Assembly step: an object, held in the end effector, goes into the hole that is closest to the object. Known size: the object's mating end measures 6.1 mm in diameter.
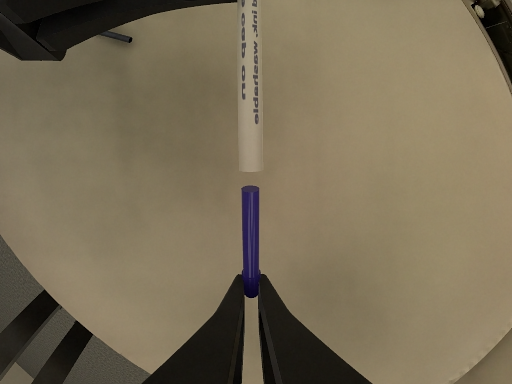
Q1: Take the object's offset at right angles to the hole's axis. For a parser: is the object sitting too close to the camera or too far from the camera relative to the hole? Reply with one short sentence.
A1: It is too close to the camera.
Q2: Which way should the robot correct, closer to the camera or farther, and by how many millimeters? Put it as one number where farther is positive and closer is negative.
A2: +3.9 mm
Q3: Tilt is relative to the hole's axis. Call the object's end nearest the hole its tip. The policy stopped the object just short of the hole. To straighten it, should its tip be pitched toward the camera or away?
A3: Its tip should be pitched away from the camera.
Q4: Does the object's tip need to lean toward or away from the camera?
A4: It needs to lean away from the camera.
